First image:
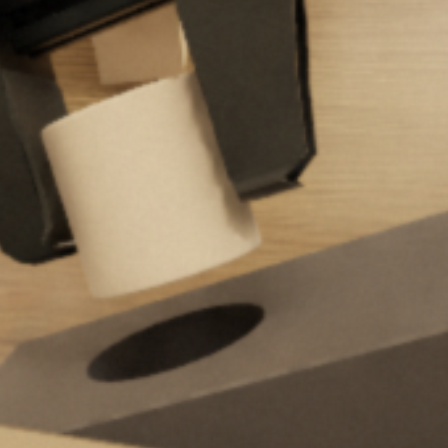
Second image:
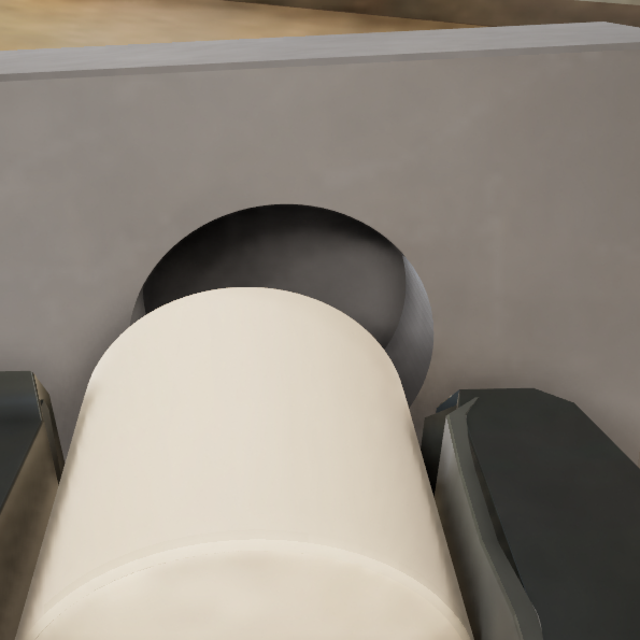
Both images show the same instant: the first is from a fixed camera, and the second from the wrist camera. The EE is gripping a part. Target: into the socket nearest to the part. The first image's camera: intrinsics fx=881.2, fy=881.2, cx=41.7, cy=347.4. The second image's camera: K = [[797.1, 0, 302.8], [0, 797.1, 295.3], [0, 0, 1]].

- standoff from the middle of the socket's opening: 12 mm
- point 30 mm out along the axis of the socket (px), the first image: (114,180)

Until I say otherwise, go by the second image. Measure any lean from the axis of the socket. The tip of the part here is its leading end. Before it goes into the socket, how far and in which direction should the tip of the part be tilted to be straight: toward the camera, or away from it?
5° away from the camera

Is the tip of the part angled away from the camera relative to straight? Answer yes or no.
no
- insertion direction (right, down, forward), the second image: [-0.08, -0.39, 0.92]

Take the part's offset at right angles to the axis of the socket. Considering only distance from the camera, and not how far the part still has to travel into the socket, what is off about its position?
It is too far from the camera

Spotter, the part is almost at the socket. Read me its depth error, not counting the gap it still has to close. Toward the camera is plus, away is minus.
-2 mm
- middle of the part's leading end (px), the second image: (246,423)
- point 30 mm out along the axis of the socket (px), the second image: (308,530)
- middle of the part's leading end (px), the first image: (176,270)
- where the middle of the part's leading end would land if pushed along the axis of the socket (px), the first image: (197,330)
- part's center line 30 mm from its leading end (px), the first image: (122,102)
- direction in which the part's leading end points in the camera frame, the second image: [-0.06, -0.46, 0.88]
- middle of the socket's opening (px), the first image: (173,340)
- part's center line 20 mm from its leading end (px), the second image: (246,588)
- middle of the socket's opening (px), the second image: (283,348)

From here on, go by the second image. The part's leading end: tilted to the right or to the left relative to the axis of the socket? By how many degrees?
right, 1 degree

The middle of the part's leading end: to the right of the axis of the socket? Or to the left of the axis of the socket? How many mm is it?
left, 4 mm

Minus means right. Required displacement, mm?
-4 mm
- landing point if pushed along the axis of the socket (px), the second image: (244,366)
